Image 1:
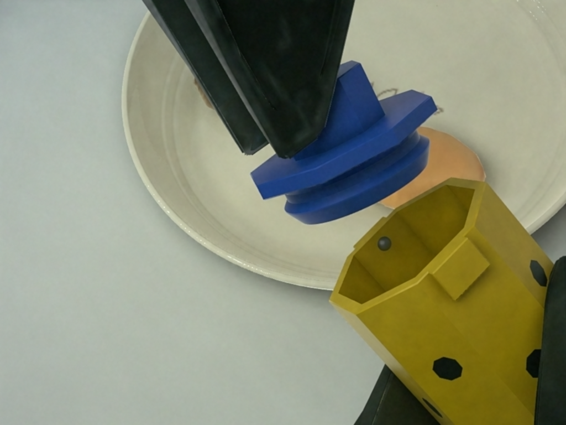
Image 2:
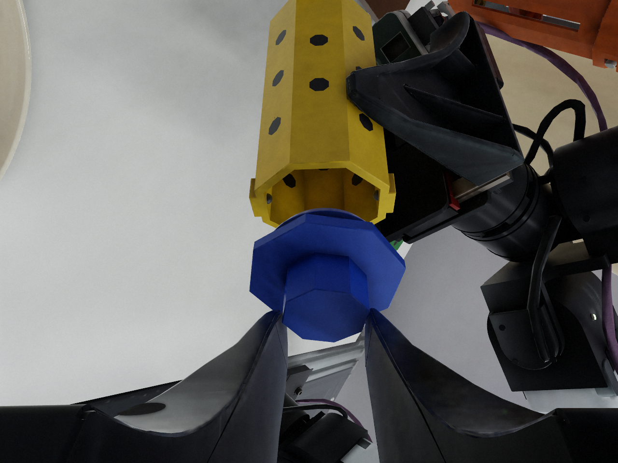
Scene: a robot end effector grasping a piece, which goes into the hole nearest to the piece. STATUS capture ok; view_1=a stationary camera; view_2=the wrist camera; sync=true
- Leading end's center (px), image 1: (363,189)
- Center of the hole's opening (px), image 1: (404,242)
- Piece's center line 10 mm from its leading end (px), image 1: (346,153)
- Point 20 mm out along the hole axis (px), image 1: (354,184)
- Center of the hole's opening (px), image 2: (322,205)
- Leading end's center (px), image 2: (325,247)
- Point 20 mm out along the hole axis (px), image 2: (322,254)
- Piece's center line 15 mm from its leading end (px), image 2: (325,281)
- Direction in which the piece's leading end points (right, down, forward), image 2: [0.03, -0.67, 0.74]
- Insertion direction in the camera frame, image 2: [0.01, -0.84, 0.54]
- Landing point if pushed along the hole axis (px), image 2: (324,204)
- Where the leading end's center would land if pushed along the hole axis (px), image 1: (408,241)
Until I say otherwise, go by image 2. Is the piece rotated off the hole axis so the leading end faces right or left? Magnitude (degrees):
0.6 degrees right
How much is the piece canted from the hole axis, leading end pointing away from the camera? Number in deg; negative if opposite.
14.6
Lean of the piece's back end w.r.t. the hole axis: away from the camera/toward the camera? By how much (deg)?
14.6 degrees toward
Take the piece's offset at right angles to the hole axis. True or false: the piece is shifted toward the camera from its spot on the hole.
True
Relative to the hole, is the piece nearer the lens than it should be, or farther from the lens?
Nearer
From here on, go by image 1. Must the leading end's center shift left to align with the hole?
Yes
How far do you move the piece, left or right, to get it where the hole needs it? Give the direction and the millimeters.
0.8 mm left
